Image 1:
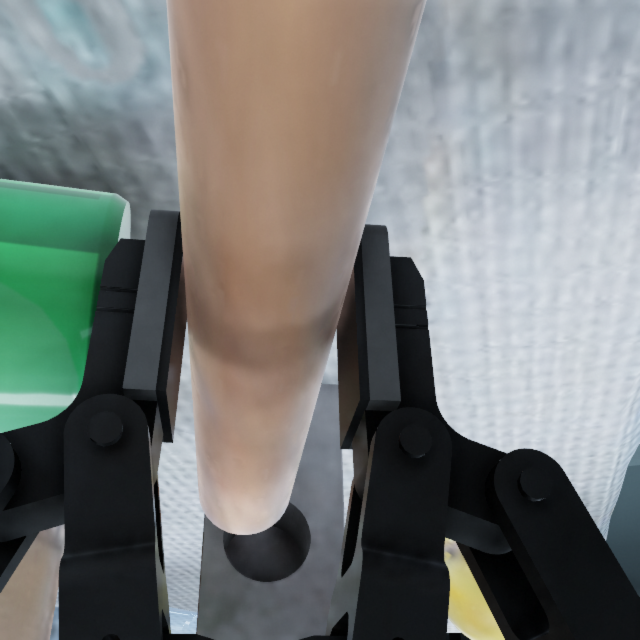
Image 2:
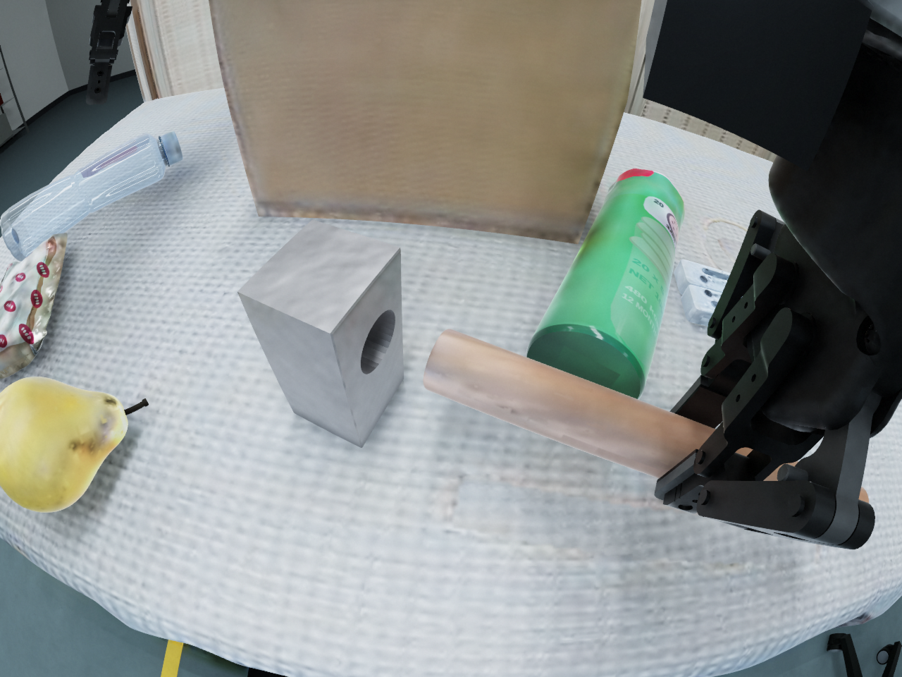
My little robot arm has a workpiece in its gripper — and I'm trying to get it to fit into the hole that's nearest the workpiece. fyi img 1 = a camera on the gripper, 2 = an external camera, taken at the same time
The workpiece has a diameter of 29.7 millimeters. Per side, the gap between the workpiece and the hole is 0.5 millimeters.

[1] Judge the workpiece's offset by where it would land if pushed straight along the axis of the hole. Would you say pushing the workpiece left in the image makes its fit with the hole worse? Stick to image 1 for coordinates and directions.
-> Yes

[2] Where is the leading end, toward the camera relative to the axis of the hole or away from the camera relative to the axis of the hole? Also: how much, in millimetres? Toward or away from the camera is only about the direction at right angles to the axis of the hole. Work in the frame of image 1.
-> 7 mm away

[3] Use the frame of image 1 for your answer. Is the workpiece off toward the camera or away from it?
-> away

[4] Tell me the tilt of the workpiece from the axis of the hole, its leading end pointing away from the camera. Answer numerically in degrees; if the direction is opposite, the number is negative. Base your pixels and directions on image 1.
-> 1.5

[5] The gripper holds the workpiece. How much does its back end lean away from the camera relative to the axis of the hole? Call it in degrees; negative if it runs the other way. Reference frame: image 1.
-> -1.5

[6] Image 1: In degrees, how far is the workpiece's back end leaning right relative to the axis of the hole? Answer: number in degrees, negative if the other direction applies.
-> 0.4
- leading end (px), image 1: (244, 492)
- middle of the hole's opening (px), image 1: (267, 537)
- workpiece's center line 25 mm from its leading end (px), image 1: (247, 466)
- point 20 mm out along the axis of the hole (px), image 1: (270, 520)
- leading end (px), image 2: (435, 358)
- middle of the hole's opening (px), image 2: (378, 342)
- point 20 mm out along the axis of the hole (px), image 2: (419, 359)
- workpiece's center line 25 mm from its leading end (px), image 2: (486, 378)
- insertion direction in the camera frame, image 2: [-0.91, -0.36, 0.19]
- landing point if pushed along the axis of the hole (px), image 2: (389, 339)
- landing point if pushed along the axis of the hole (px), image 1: (242, 514)

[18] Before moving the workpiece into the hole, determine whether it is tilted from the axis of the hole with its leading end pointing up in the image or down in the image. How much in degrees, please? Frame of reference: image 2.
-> 0.6° down
